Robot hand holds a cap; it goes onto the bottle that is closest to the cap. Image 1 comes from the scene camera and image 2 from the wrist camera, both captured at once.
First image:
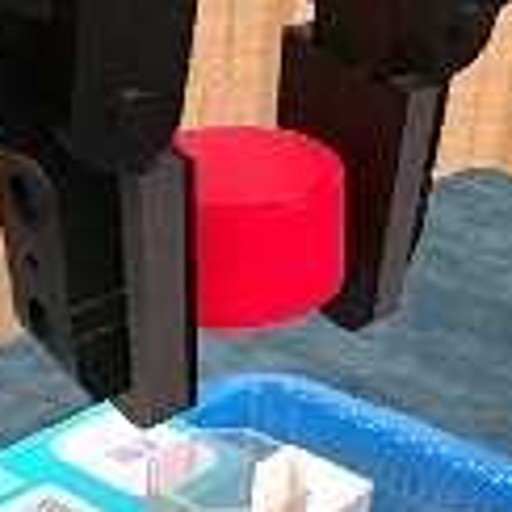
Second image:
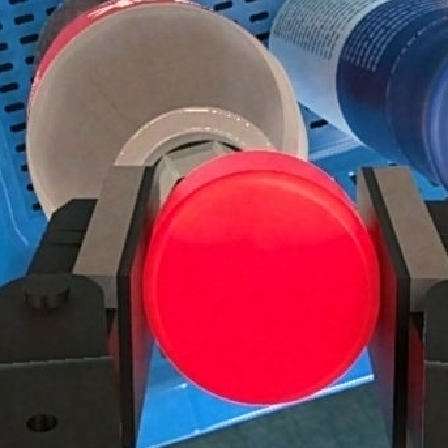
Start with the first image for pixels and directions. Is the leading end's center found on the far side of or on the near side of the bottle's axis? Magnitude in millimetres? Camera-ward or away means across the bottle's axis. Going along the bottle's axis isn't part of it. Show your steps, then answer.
The first image: leading end at (234, 280), bottle at (228, 468)
The second image: leading end at (257, 254), bottle at (217, 229)
Let g be the gap along the axis, d the offset away from the first image's camera, and s the offset to the right in the first image
s ≈ -1.6 mm
In the first image it looks 25.0 mm out along the axis: 0.84 g + 0.54 d = 25.0
In the second image it looks 2.9 mm across the axis (right is positive): 0.93 d + 0.36 s = 2.9
Solving: g = 27.4 mm, d = 3.7 mm
Final answer: far side, 3.7 mm
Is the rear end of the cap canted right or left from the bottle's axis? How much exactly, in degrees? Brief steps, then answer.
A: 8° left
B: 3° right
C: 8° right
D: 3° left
Leading end at (234, 280)
10 mm back along its center line: (229, 210)
If it were straight, that would be at (240, 208)
The difference has a component of 10.9 px left
At about 7.89 px/mm, that's 10.9 / 7.89 = 1.4 mm
Its rear end leans asin(1.4 / 10) = 8° that way, so its leading end points right
Final answer: A
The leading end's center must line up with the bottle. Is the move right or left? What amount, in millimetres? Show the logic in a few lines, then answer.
Leading end at (234, 280), bottle at (228, 468)
Gap along the axis ≈ 27.2 mm
Pushed straight on, it lands at (218, 453)
Its miss has a component of 11.5 px left
Scale that way ≈ 6.98 px/mm
Offset = 11.5 / 6.98 = 1.6 mm
Final answer: right, 1.6 mm
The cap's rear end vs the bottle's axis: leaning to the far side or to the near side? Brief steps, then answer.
If it were straight, the cap would be seen about 68° from end-on
It's seen about 63° from end-on
Its rear end leans 68 - 63 = 5° to the near side, so its leading end points to the far side
Final answer: near side
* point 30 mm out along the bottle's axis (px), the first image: (247, 273)
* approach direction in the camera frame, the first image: [-0.15, 0.87, 0.47]
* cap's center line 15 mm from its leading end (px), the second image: (261, 287)
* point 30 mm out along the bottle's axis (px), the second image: (253, 289)
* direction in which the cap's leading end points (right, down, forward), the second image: [0.04, -0.04, 1.00]
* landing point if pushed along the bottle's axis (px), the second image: (224, 204)
